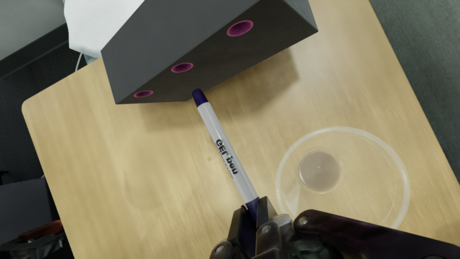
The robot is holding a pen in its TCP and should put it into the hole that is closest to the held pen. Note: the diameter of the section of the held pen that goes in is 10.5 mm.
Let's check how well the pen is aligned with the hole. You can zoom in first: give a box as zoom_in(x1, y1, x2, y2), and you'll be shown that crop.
zoom_in(140, 60, 240, 160)
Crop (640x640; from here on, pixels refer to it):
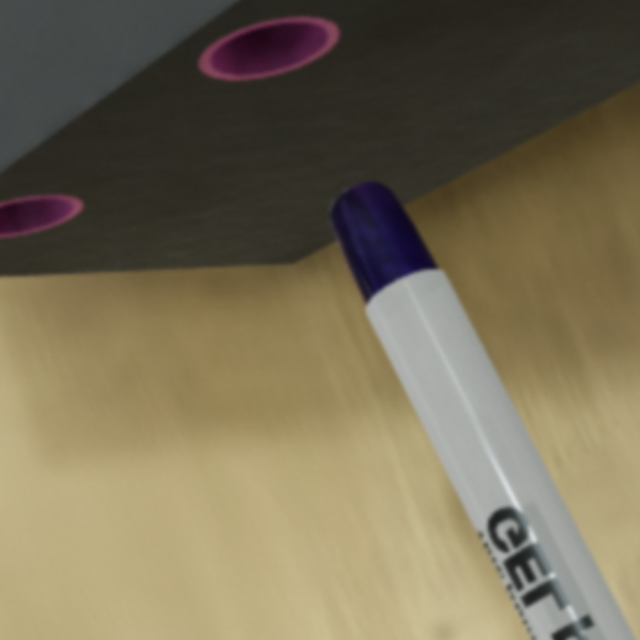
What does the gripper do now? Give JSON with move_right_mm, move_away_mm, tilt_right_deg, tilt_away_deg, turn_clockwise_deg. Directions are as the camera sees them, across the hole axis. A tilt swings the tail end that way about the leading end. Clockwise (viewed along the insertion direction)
{"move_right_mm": -4.7, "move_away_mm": -2.1, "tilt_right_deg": -9, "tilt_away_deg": 10, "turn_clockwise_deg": 0}
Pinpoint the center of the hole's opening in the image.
(269, 49)
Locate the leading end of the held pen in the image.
(353, 191)
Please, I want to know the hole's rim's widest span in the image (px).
122
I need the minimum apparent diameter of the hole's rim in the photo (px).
45
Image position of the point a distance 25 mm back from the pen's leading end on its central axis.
(444, 370)
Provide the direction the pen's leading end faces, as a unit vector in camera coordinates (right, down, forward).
[-0.45, -0.87, 0.19]
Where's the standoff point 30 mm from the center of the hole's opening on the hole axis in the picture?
(341, 289)
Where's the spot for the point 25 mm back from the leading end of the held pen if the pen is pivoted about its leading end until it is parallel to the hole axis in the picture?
(413, 389)
